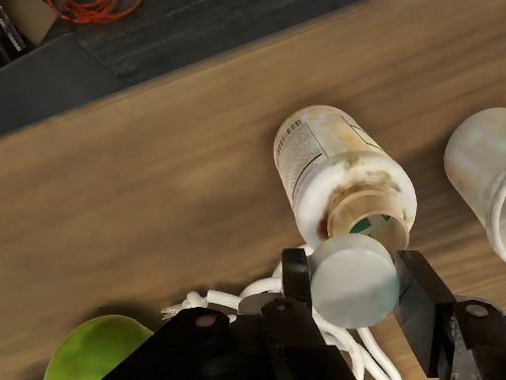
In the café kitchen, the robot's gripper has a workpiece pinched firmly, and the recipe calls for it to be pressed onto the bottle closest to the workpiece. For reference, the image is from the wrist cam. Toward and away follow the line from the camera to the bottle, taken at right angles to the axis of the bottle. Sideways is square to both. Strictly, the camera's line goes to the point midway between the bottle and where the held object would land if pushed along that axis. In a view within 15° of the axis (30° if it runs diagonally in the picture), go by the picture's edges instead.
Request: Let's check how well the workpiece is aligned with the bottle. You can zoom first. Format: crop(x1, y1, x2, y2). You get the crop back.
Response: crop(280, 160, 480, 360)
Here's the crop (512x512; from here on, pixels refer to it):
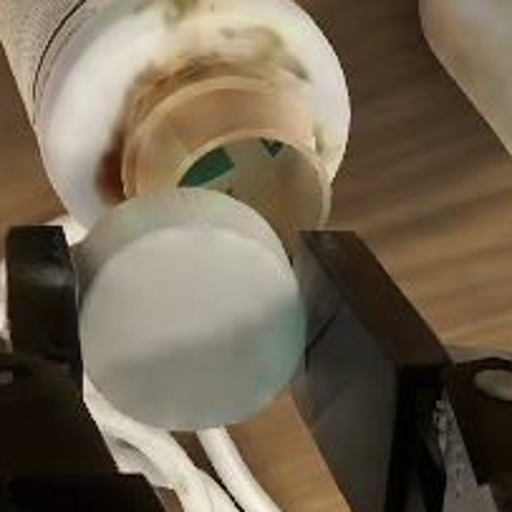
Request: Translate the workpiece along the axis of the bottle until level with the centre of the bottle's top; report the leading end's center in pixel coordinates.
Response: (171, 275)
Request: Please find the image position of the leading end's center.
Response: (177, 289)
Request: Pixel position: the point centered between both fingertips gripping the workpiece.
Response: (170, 295)
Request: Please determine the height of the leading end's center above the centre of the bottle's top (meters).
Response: 0.003
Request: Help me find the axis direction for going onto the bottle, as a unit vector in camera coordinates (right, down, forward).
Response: [-0.08, -0.39, 0.92]
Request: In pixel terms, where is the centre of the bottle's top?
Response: (246, 209)
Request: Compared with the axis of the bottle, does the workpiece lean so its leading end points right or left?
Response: right
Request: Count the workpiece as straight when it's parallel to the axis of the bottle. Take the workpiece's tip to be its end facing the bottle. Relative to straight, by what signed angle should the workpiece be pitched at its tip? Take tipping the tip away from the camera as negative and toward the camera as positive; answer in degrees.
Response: +8°
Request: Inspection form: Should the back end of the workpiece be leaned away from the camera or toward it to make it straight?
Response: The back end should be leaned 8° away from the camera.
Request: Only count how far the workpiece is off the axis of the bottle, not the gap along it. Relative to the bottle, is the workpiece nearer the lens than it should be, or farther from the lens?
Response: Farther
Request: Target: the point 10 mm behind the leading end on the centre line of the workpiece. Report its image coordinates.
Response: (190, 328)
